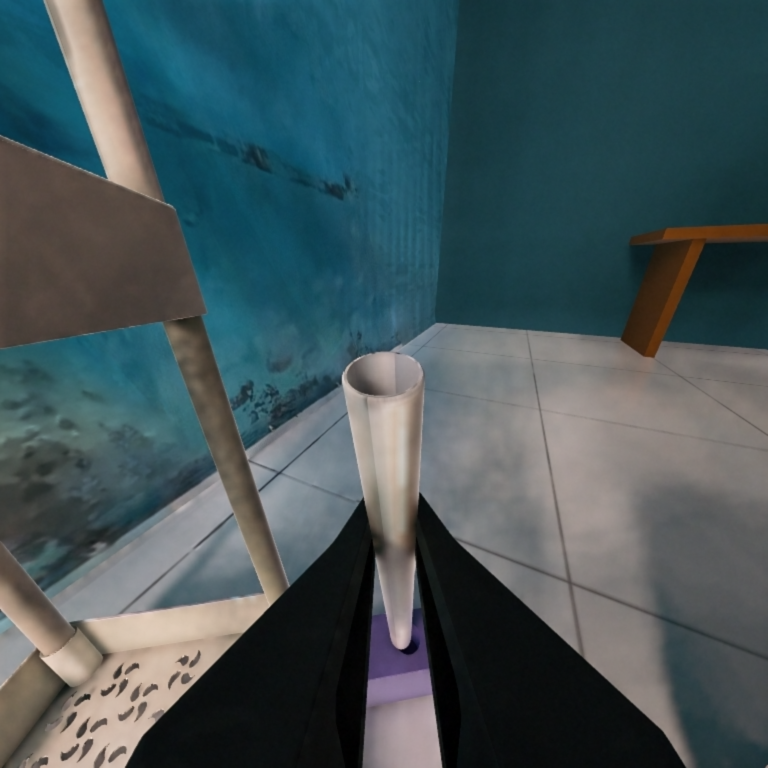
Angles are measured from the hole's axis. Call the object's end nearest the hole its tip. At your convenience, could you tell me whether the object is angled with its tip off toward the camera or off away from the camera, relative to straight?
Away

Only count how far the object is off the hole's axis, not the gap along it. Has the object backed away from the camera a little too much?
No

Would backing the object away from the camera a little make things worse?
No

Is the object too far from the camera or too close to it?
Too close to the camera, by 1 mm.

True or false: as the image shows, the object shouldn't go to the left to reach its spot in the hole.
True
